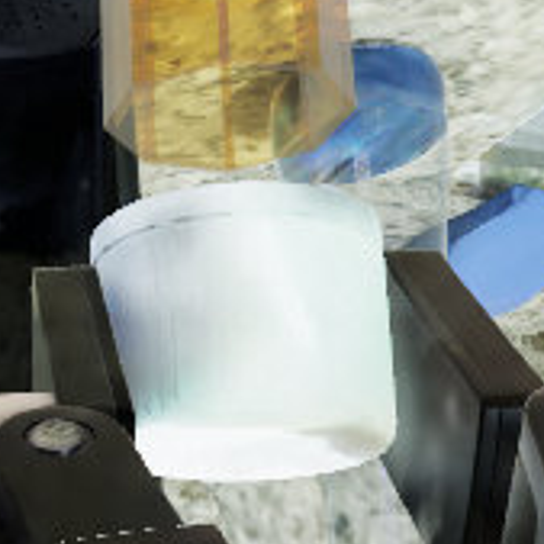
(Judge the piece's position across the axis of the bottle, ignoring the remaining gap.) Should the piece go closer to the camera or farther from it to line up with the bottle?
Closer
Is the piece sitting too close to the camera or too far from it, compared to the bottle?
Too far
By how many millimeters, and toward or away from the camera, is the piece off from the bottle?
8.1 mm away from the camera.
